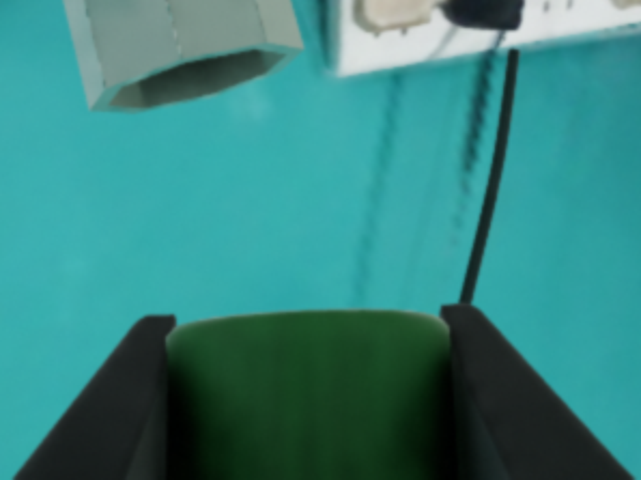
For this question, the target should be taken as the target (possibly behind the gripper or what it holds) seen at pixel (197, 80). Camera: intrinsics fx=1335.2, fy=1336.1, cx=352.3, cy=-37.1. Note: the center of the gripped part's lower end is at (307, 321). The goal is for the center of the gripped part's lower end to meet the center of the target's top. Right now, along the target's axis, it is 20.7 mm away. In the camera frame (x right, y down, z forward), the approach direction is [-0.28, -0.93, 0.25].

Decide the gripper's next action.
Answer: Tilt the gripped part's back end 13.7 degrees right and 4.2 degrees farther from the camera, pivoting on its leading end. Move the gripped part 3.6 mm left and 2.9 mm closer to the camera. Then push it straight on.
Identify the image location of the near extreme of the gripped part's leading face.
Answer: (308, 307)
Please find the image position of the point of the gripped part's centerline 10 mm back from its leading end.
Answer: (311, 454)
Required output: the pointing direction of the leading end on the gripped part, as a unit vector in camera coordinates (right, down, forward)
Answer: [-0.04, -0.94, 0.34]
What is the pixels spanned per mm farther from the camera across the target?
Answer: 2.5
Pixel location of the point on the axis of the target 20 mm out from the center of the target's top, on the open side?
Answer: (260, 324)
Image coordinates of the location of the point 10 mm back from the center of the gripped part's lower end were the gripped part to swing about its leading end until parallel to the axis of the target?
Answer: (341, 449)
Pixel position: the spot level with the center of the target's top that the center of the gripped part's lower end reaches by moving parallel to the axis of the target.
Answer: (240, 75)
